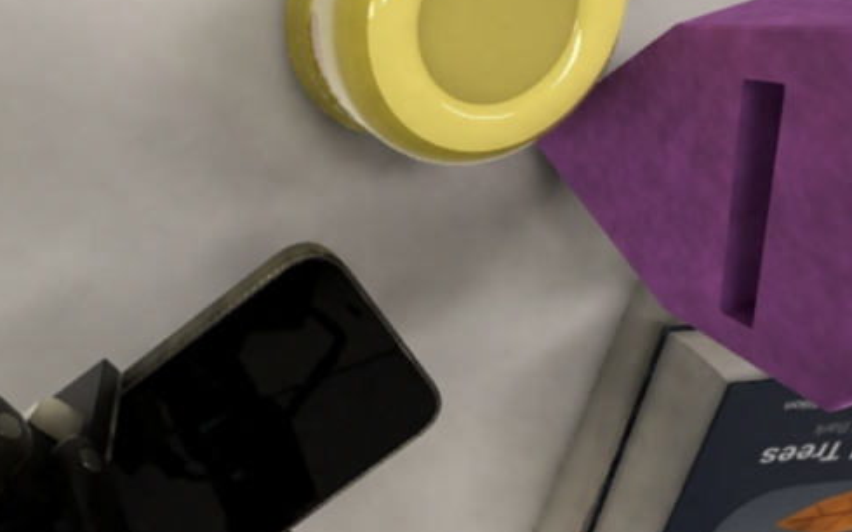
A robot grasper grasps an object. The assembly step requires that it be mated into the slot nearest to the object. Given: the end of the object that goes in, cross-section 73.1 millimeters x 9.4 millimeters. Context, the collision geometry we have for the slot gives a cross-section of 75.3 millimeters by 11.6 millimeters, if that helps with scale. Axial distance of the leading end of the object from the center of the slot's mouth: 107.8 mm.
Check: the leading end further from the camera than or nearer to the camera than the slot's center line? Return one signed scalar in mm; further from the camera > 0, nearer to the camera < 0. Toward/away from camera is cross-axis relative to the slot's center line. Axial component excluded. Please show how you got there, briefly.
Leading end at (389, 323), slot at (748, 213)
Gap along the axis ≈ 107.8 mm
Pushed straight in, it lands at (761, 206)
Its miss has a component of 15.0 px nearer to the camera
Scale that way ≈ 3.06 px/mm
Offset = 15.0 / 3.06 = 4.9 mm
Answer: -4.9
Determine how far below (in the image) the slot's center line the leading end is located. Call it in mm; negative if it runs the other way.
-0.6
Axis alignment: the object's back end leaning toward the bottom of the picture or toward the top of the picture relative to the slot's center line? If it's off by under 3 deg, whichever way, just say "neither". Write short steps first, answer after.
Leading end at (389, 323)
50 mm back along its center line: (250, 427)
If it were straight, that would be at (220, 376)
The difference has a component of 58.6 px toward the bottom of the picture
At about 3.57 px/mm, that's 58.6 / 3.57 = 16.4 mm
Its back end leans asin(16.4 / 50) = 19° that way, so its leading end points toward the top of the picture
Answer: Down
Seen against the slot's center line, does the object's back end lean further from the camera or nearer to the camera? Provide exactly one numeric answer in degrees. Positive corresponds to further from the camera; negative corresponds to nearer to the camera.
7
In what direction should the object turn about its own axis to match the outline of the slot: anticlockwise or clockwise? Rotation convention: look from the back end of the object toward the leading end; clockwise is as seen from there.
Clockwise
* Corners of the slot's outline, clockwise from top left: (743, 78), (785, 83), (752, 329), (719, 311)
